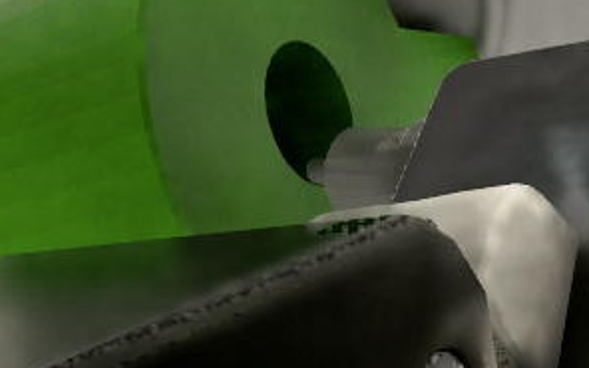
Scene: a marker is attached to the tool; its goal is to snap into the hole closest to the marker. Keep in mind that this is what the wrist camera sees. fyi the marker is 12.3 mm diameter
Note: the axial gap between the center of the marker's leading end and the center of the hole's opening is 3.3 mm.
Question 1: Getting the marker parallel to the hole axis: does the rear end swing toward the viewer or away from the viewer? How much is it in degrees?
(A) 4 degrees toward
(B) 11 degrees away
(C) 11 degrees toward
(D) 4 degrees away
B
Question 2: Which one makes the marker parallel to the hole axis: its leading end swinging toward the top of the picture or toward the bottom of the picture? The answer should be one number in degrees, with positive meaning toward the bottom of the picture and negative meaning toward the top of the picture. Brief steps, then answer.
Leading end at (309, 170)
10 mm back along its center line: (380, 174)
If it were straight, that would be at (387, 152)
The difference has a component of 19.4 px toward the bottom of the picture
At about 9.72 px/mm, that's 19.4 / 9.72 = 2.0 mm
Its rear end leans asin(2.0 / 10) = 12° that way, so its leading end points toward the top of the picture
So: 12
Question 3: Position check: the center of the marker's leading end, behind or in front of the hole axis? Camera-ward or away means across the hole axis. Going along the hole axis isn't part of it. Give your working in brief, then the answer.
Leading end at (309, 170), hole at (311, 113)
Gap along the axis ≈ 3.3 mm
Pushed straight in, it lands at (285, 176)
Its miss has a component of 40.7 px toward the viewer
Scale that way ≈ 5.06 px/mm
Offset = 40.7 / 5.06 = 8.0 mm
So: In front
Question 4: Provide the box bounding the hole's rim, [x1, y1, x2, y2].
[265, 40, 353, 185]
